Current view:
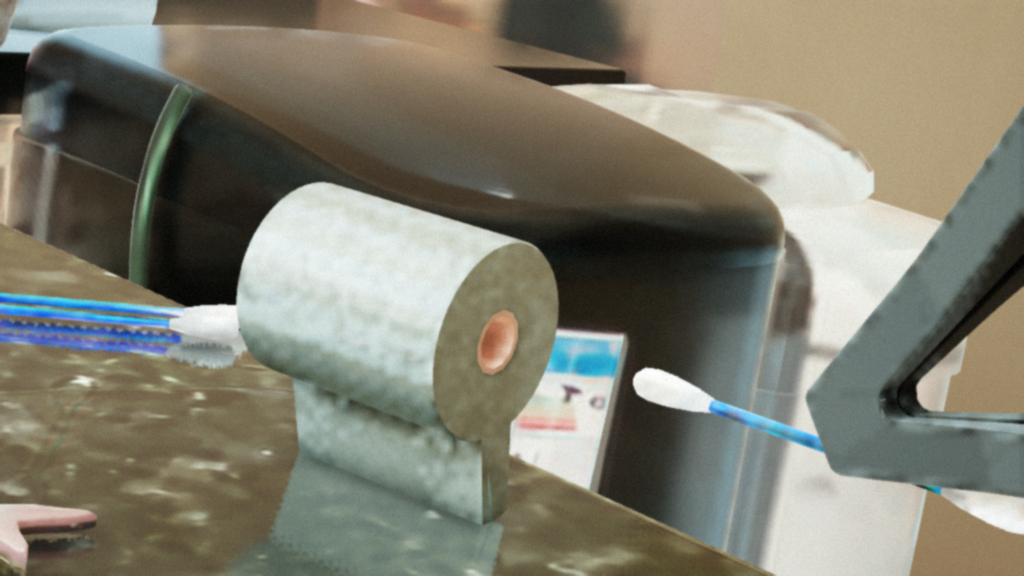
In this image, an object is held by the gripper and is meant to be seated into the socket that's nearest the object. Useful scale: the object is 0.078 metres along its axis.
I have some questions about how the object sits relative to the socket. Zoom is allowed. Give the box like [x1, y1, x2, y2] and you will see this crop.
[480, 206, 850, 576]
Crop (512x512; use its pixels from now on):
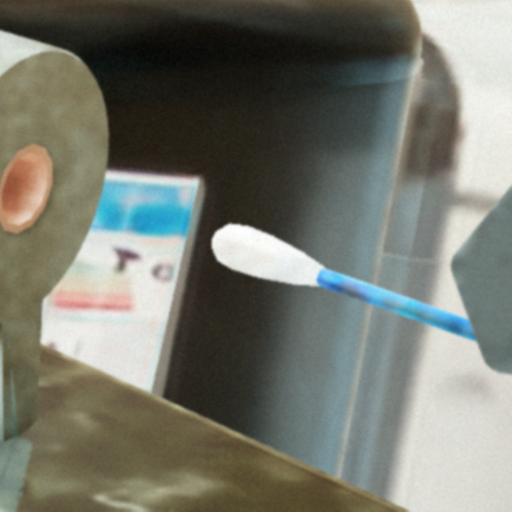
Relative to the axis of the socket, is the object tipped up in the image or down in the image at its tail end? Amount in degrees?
Down, 1°
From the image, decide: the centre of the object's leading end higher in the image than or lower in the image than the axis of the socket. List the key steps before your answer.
Leading end at x=216, y=239, socket at x=24, y=188
Gap along the axis ≈ 29.7 mm
Pushed straight in, it lands at x=30, y=177
Its miss has a component of 12.8 px up in the image
Scale that way ≈ 7.54 px/mm
Offset = 12.8 / 7.54 = 1.7 mm
Final answer: Higher
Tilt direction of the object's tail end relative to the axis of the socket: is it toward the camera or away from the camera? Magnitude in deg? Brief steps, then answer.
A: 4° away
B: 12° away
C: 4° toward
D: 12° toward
Leading end at x=216, y=239
30 mm back along its center line: x=413, y=309
If it were straight, that would be at x=422, y=308
The difference has a component of 7.4 px toward the camera
At about 3.55 px/mm, that's 7.4 / 3.55 = 2.1 mm
Its tail end leans asin(2.1 / 30) = 4° that way, so its leading end points away from the camera
Final answer: C
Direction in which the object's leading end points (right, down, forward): [-0.75, -0.25, 0.61]
